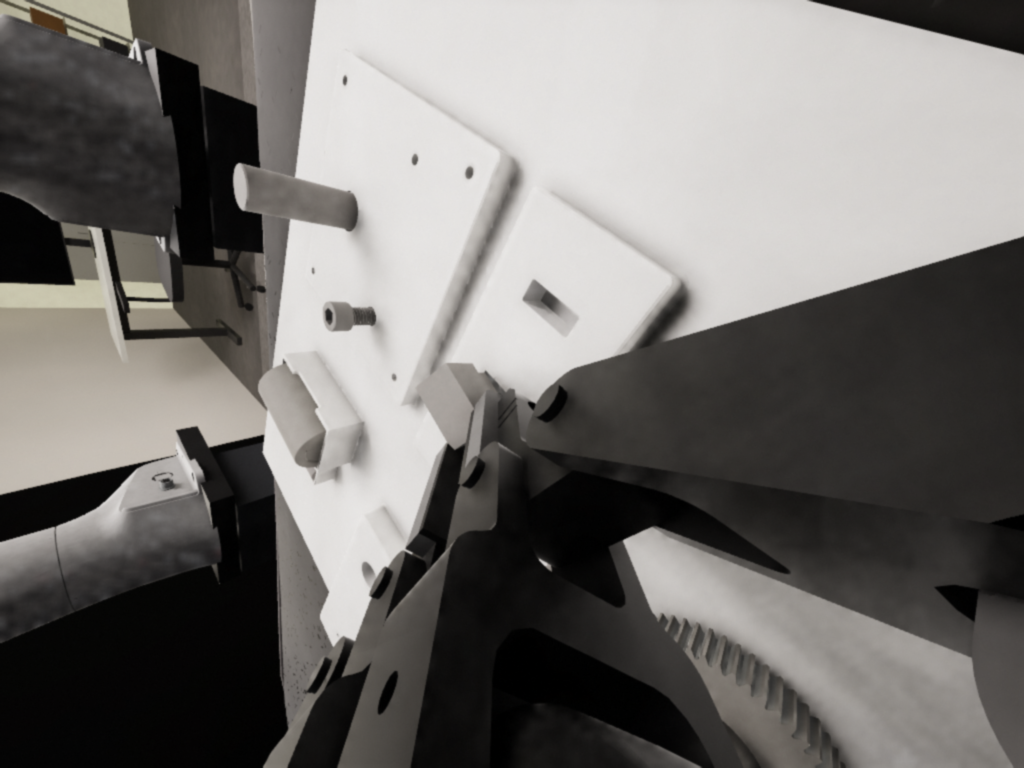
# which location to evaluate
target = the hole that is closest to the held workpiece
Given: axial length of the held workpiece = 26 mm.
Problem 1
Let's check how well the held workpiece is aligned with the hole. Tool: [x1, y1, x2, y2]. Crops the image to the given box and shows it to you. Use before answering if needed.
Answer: [380, 310, 520, 450]
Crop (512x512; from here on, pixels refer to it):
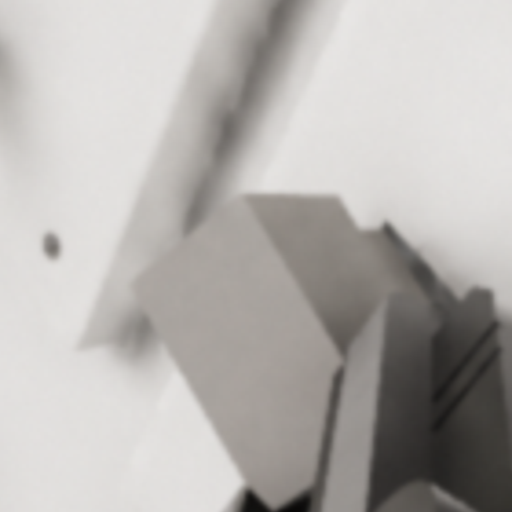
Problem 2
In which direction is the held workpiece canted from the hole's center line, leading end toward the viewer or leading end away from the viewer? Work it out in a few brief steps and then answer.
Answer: Leading end at (396, 325)
20 mm back along its center line: (291, 347)
If it were straight, that would be at (228, 371)
The difference has a component of 54.8 px toward the viewer
At about 7.97 px/mm, that's 54.8 / 7.97 = 6.9 mm
Its back end leans asin(6.9 / 20) = 20° that way, so its leading end points away from the viewer
Final answer: away
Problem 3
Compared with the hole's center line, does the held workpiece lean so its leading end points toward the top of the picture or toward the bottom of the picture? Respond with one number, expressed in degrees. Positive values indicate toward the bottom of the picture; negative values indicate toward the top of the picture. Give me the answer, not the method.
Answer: 1
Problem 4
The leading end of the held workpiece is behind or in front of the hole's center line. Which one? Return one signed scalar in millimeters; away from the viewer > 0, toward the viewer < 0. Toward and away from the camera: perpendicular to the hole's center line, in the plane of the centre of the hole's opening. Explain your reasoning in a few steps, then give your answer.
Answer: Leading end at (396, 325), hole at (422, 324)
Gap along the axis ≈ 3.3 mm
Pushed straight in, it lands at (419, 318)
Its miss has a component of 1.0 px away from the viewer
Scale that way ≈ 7.58 px/mm
Offset = 1.0 / 7.58 = 0.1 mm
Final answer: 0.1
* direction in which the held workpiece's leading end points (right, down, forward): [0.35, -0.05, 0.94]
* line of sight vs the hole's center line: 44°
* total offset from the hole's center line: 0.6 mm
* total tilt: 20°
